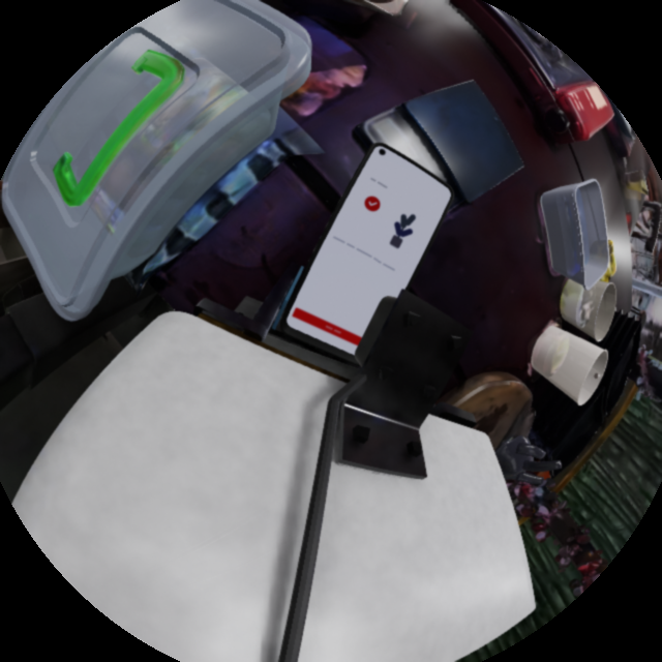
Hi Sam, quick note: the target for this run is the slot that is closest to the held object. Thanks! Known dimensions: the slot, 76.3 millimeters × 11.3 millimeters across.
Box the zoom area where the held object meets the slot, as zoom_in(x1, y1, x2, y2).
zoom_in(160, 50, 540, 430)
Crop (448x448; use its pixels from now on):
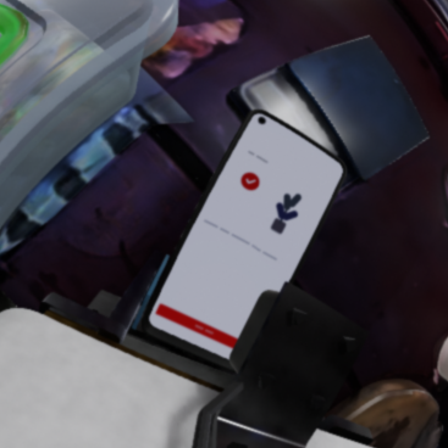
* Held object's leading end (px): x=190, y=352
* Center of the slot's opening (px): x=162, y=343
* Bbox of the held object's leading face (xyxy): [143, 330, 236, 373]
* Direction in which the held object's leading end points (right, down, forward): [-0.45, 0.86, 0.23]
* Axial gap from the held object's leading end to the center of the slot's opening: 5.7 mm
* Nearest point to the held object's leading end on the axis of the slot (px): x=165, y=335
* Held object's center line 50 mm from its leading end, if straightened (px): x=225, y=282
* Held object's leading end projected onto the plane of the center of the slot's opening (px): x=186, y=360
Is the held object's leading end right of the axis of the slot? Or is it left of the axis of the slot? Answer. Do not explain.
Right
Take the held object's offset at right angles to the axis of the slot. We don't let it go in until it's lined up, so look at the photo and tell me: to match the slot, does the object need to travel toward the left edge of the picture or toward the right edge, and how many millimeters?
Toward the left edge, 19.5 mm
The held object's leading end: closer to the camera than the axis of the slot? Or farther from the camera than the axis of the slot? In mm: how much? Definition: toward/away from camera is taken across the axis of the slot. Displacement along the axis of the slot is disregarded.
Can't tell exactly from this view: somewhere between 12.0 mm closer and 2.0 mm closer. I'd look again from closer, or from another side.
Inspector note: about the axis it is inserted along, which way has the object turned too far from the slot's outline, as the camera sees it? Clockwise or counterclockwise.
clockwise
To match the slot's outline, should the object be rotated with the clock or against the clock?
against
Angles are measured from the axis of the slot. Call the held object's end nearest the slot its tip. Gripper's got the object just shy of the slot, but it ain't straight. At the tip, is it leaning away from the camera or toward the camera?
Toward
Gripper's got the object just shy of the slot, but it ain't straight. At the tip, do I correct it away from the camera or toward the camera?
Away
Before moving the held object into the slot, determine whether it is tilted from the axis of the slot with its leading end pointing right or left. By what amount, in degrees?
Left, 1 degree
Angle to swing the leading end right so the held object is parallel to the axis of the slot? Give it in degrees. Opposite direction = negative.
1
